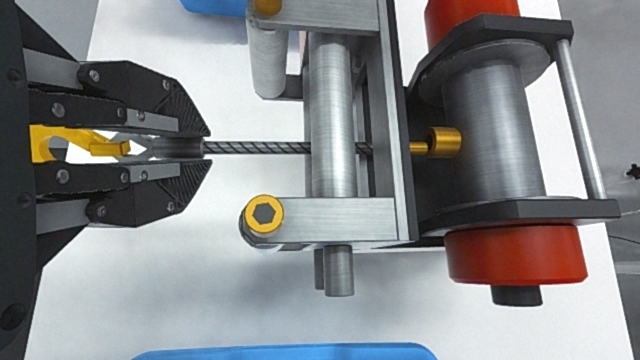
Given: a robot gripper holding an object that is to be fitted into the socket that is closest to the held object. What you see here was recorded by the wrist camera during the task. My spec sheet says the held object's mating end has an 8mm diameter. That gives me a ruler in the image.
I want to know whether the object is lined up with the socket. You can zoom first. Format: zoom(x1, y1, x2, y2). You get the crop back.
zoom(370, 100, 470, 200)
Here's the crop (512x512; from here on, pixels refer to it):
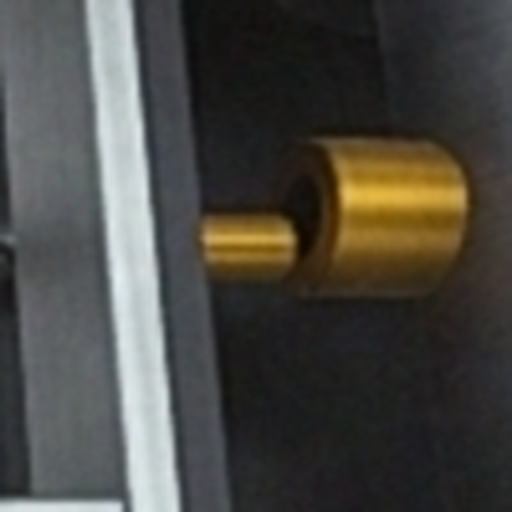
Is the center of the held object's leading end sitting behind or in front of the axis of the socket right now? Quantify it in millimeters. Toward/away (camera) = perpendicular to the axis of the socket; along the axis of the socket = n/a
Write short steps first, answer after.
Leading end at (284, 247), socket at (302, 217)
Gap along the axis ≈ 2.3 mm
Pushed straight in, it lands at (300, 248)
Its miss has a component of 0.2 px away from the viewer
Scale that way ≈ 3.56 px/mm
Offset = 0.2 / 3.56 = 0.1 mm
So: behind, 0.1 mm
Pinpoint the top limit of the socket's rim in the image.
(305, 180)
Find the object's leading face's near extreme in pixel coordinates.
(298, 248)
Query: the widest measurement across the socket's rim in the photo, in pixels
73 px
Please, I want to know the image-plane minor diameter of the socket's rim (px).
33 px
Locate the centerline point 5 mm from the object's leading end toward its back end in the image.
(247, 247)
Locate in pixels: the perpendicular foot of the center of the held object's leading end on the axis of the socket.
(286, 216)
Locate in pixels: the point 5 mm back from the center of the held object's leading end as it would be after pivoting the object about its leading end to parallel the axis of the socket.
(247, 246)
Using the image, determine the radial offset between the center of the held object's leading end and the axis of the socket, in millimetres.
4.0 mm
